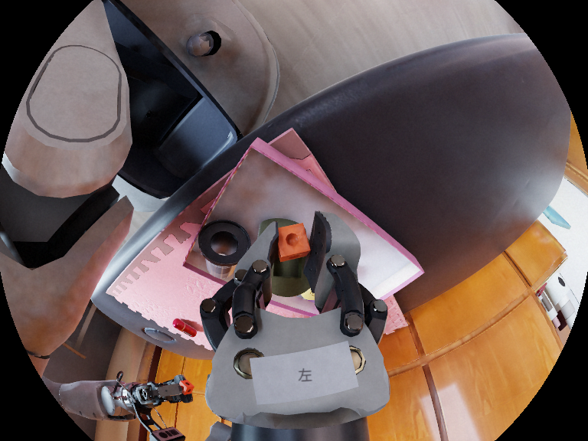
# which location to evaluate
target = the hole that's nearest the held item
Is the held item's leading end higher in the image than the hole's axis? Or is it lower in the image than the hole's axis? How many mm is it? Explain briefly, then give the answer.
Leading end at (290, 246), hole at (288, 263)
Gap along the axis ≈ 20.6 mm
Pushed straight in, it lands at (285, 251)
Its miss has a component of 12.0 px up in the image
Scale that way ≈ 1.18 px/mm
Offset = 12.0 / 1.18 = 10.2 mm
=> Higher, 10.2 mm
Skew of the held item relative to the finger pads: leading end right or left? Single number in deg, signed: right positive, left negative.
-2
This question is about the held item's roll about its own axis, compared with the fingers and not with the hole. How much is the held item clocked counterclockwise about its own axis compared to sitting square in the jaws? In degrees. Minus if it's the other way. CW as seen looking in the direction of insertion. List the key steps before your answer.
Across its leading end, its midline runs from (277, 249) to (302, 243)
Square in the fingers, that would run from (276, 246) to (303, 246)
So it's rolled about 15° counterclockwise
=> 15
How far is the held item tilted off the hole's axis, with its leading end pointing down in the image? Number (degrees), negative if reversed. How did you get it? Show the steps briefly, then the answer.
Leading end at (290, 246)
10 mm back along its center line: (291, 243)
If it were straight, that would be at (292, 243)
The difference has a component of 0.6 px up in the image
At about 1.4 px/mm, that's 0.6 / 1.4 = 0.4 mm
Its back end leans asin(0.4 / 10) = 2° that way, so its leading end points down in the image
=> 2
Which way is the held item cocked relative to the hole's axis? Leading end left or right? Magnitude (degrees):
Right, 6°
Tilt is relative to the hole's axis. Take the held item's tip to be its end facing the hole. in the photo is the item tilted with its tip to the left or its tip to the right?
right
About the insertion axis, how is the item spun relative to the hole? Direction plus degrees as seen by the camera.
CCW 17°
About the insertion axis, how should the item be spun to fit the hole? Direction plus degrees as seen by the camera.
CW 17°
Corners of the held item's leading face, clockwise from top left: (274, 236), (299, 231), (306, 256), (280, 262)
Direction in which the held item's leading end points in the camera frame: [-0.10, 0.35, 0.93]
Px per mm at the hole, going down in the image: 1.2
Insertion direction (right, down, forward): [-0.20, 0.31, 0.93]
